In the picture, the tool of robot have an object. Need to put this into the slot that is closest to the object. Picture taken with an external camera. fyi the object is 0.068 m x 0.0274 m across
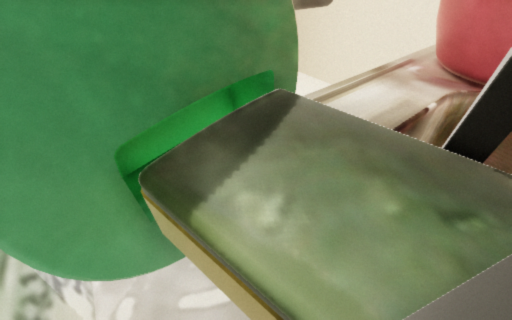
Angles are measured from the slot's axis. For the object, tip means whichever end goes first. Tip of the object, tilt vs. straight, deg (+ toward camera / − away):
3°
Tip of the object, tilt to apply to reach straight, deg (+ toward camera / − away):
-3°
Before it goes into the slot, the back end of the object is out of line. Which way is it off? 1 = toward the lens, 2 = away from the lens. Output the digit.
2
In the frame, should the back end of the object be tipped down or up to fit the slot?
up
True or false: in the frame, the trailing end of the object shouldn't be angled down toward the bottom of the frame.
True
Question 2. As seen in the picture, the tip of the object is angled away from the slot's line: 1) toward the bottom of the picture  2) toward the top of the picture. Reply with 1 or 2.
2
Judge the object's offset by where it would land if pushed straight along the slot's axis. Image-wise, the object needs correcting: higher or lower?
Higher
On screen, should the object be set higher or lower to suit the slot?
higher
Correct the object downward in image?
No
